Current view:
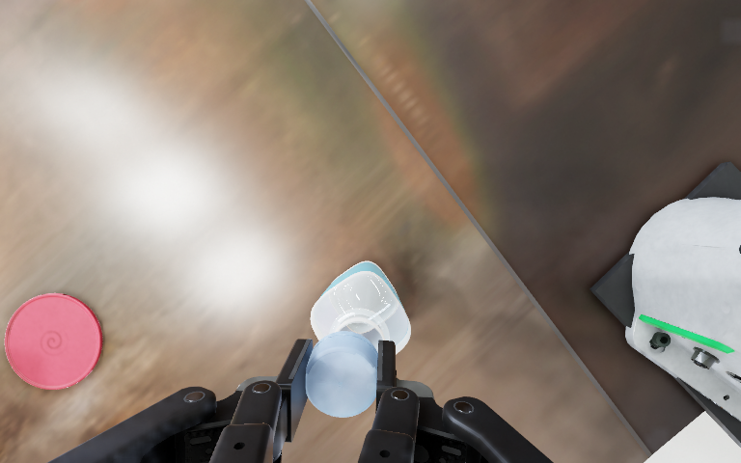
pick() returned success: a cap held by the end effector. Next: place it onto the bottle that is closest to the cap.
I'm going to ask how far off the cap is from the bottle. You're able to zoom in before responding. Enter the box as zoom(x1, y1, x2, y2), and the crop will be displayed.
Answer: zoom(270, 290, 420, 440)
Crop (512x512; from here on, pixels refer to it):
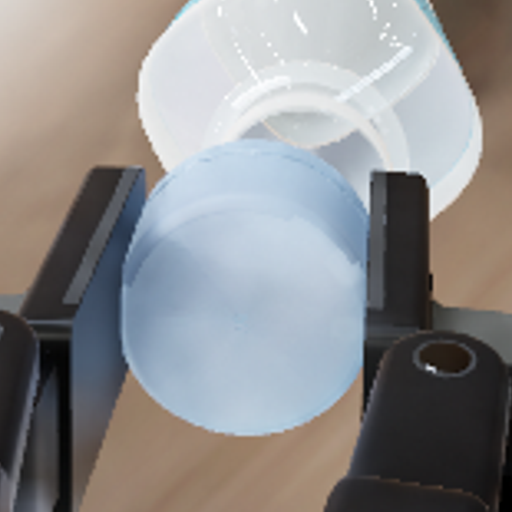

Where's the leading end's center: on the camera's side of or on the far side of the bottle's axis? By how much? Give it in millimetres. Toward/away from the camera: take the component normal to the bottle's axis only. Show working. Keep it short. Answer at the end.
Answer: Leading end at (255, 252), bottle at (301, 199)
Gap along the axis ≈ 16.9 mm
Pushed straight on, it lands at (264, 210)
Its miss has a component of 16.1 px away from the camera
Scale that way ≈ 7.12 px/mm
Offset = 16.1 / 7.12 = 2.3 mm
=> Far side, 2.3 mm

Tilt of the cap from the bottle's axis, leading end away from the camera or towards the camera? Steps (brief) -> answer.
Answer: If it were straight, the cap would be seen about 20° from end-on
It's seen about 29° from end-on
Its back end leans 29 - 20 = 9° away from the camera, so its leading end points towards the camera
=> Towards

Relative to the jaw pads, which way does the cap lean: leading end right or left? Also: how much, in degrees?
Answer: Left, 1°
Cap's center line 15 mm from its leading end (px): (243, 317)
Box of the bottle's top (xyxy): [206, 104, 395, 294]
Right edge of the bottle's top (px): (395, 214)
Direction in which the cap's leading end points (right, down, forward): [0.03, -0.15, 0.99]
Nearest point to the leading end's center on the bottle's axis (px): (296, 240)
